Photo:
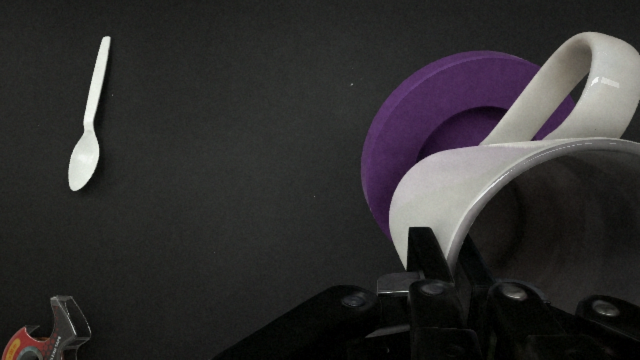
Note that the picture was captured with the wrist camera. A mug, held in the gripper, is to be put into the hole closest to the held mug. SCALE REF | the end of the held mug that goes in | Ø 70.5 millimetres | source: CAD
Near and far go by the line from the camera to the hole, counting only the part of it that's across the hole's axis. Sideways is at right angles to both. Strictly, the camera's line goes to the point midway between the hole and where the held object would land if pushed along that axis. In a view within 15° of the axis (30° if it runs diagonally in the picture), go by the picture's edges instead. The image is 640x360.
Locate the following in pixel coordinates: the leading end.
(456, 217)

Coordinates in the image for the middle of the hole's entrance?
(476, 169)

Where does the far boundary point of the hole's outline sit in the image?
(512, 208)

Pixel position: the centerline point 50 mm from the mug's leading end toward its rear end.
(491, 236)

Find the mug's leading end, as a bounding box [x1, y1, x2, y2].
[388, 148, 523, 283]

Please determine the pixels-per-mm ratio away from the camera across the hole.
1.6

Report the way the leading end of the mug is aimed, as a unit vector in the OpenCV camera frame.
[-0.04, -0.10, 0.99]

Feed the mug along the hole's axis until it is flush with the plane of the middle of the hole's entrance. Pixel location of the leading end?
(437, 193)

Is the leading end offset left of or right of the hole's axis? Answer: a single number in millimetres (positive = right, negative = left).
-24.5

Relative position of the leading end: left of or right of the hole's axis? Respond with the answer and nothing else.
Left

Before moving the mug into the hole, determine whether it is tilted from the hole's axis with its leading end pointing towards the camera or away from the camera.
Away

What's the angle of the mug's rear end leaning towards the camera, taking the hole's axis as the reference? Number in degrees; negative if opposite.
17
